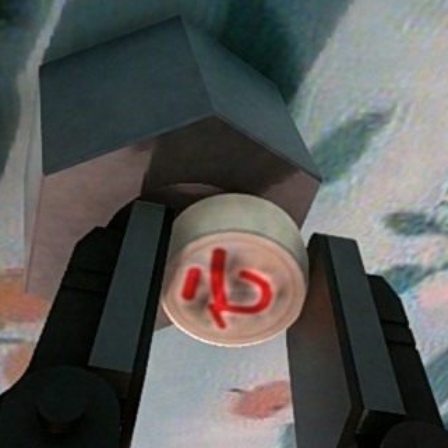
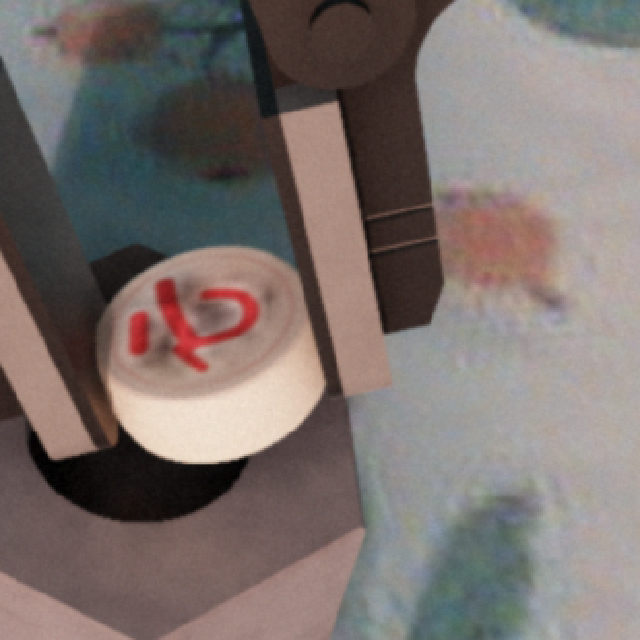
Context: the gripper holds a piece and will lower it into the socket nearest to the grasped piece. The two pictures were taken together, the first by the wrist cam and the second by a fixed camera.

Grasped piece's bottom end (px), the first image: (233, 251)
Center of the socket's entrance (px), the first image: (176, 237)
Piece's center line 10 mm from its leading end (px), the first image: (233, 290)
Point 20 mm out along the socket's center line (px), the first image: (198, 336)
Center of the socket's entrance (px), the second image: (140, 422)
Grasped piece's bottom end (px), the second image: (222, 382)
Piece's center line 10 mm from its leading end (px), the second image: (201, 319)
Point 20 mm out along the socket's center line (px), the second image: (145, 311)
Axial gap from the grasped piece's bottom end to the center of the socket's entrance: 5.0 mm
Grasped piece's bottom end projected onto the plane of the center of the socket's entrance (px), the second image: (219, 407)
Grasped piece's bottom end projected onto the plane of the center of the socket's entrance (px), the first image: (227, 229)

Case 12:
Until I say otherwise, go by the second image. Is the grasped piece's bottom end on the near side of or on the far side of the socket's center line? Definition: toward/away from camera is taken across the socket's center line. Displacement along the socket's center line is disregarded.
Far side

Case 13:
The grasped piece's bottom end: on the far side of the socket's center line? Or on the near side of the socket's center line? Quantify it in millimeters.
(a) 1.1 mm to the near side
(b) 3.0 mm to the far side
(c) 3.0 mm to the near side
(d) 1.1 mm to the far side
b

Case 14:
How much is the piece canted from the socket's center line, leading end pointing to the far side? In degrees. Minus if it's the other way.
-7

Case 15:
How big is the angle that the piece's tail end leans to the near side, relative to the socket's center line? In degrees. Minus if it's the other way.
-7

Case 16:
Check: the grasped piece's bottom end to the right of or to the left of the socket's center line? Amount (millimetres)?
8.8 mm right

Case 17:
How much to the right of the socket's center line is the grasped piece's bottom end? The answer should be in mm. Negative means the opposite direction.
8.8

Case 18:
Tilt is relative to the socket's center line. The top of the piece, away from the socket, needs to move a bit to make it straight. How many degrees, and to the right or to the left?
18° to the right

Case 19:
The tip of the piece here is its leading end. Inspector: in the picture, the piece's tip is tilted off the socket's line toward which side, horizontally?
Right
